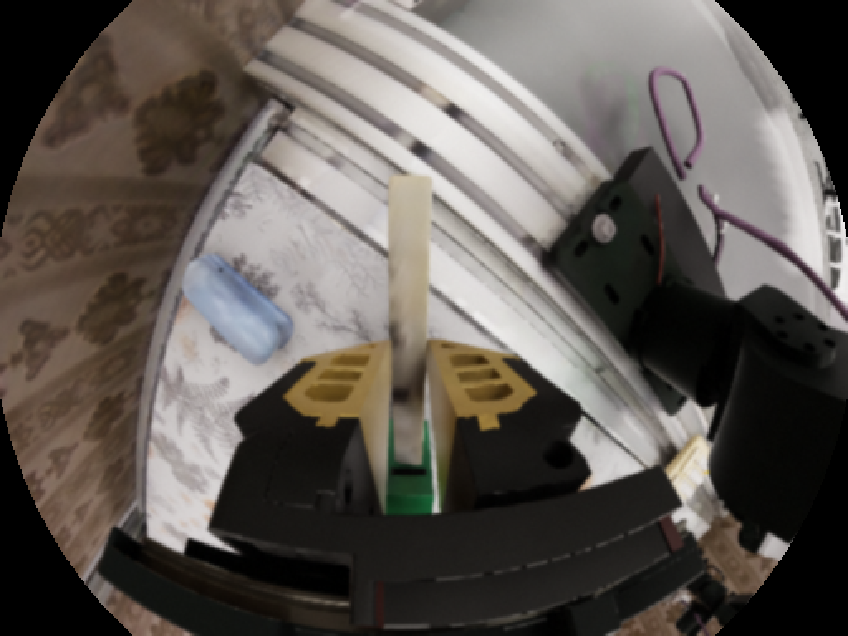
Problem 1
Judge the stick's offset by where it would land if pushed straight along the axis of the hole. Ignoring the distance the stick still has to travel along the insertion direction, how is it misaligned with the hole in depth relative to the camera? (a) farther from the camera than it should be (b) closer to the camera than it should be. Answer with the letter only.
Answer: a
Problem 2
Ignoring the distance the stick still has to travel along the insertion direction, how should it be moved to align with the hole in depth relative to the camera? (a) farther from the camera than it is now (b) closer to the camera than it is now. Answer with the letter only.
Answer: b
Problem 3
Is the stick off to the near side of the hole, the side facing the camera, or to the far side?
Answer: far
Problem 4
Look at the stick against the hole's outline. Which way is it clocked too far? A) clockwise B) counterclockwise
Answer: A
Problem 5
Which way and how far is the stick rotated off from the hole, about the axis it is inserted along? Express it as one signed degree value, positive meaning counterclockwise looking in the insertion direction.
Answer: -9°
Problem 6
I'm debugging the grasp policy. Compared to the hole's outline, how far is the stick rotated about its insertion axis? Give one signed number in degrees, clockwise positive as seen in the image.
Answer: 9°
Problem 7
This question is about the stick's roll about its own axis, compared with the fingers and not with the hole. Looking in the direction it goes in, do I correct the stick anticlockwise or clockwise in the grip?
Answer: anticlockwise
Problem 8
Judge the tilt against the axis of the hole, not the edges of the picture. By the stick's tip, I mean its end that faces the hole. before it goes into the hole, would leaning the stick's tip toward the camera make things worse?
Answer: no
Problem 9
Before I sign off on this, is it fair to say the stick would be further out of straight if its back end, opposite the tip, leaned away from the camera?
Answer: No
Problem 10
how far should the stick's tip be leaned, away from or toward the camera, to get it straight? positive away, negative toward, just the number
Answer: -8°
